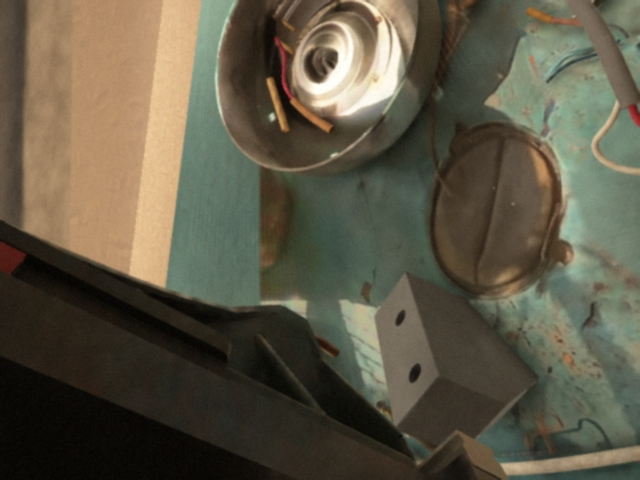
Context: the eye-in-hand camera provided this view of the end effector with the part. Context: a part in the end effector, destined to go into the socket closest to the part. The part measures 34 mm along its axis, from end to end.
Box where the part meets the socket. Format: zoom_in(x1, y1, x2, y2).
zoom_in(270, 290, 430, 450)
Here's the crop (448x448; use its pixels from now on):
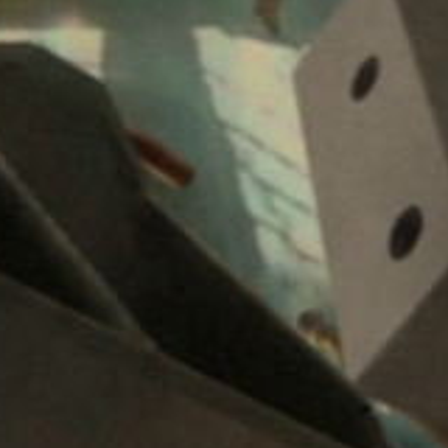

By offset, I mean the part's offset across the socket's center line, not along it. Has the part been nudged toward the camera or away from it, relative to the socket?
Away from it

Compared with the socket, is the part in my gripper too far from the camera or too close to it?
It's too far from the camera.

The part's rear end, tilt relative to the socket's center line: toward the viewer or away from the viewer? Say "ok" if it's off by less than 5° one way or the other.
Toward

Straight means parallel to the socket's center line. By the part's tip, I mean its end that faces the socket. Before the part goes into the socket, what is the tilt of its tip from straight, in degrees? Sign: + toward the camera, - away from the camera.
-14°
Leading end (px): (186, 177)
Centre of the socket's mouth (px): (405, 233)
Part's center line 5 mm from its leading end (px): (157, 160)
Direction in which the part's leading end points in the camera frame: [0.75, 0.51, 0.42]
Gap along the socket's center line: 2.8 cm
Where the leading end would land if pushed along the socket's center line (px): (373, 253)
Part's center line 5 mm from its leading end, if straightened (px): (151, 163)
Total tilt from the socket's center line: 15°
